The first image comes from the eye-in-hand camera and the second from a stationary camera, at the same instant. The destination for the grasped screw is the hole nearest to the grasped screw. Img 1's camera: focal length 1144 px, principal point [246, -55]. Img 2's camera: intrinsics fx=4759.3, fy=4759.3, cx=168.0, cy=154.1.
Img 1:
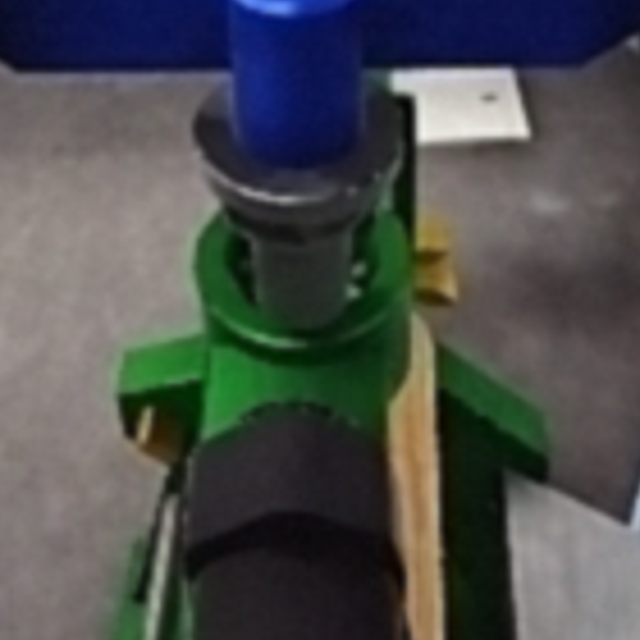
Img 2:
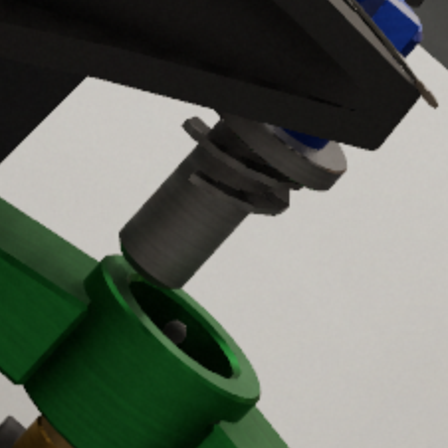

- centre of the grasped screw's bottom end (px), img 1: [302, 298]
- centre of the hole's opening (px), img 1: [301, 253]
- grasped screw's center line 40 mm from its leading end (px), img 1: [296, 56]
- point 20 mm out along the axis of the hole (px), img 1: [294, 145]
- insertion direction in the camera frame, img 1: [0.07, 0.84, 0.54]
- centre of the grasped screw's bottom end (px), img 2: [144, 266]
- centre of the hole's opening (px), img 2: [184, 326]
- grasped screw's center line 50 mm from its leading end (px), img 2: [375, 11]
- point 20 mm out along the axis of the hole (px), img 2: [277, 226]
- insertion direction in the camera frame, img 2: [-0.65, 0.71, 0.25]
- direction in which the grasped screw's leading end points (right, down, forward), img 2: [-0.64, 0.71, 0.28]
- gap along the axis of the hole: 3 mm
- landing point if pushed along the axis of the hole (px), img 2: [131, 280]
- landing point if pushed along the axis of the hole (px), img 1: [303, 312]

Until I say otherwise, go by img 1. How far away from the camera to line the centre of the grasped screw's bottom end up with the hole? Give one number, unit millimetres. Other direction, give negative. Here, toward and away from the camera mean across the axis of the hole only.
10

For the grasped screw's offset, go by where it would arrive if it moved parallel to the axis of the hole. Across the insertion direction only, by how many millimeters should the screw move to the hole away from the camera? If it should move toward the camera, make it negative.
+10 mm
